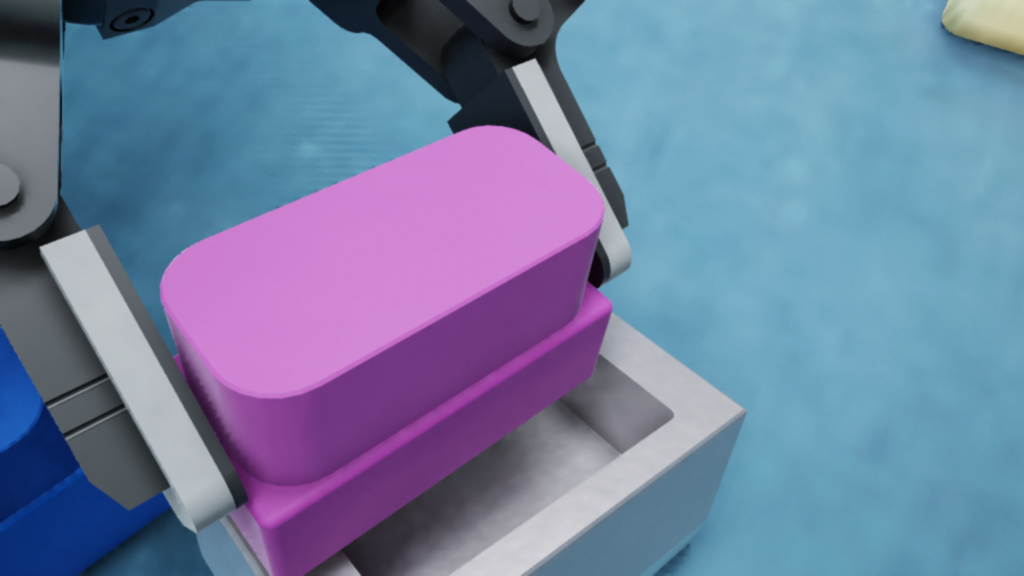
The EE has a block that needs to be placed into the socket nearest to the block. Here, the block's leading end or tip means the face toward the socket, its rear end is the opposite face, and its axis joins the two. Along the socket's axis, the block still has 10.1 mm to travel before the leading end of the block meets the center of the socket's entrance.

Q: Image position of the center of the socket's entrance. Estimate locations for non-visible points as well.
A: (491,441)

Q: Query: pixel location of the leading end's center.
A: (400,403)

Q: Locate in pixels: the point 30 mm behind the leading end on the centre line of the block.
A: (401,281)

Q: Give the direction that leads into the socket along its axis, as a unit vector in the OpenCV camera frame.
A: [-0.07, 0.78, 0.62]

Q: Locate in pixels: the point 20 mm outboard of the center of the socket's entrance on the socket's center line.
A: (498,359)

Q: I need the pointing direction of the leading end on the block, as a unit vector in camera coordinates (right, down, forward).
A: [-0.11, 0.67, 0.73]

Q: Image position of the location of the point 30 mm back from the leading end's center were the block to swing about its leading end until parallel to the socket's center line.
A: (397,259)

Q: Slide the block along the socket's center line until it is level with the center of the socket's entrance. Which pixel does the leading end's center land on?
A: (401,443)

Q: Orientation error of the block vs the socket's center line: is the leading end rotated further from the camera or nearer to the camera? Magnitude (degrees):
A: Further, 9 deg

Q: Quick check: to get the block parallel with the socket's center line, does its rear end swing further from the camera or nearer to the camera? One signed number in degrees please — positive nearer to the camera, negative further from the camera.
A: -9

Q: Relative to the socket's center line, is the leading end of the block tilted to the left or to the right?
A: Left

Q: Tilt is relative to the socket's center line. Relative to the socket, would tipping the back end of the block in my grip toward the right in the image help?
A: No

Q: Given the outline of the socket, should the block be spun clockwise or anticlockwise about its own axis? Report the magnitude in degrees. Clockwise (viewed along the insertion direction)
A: Clockwise, 1 deg

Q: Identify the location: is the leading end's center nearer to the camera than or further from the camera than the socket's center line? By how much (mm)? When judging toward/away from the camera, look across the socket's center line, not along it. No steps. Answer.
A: Nearer, 0.8 mm
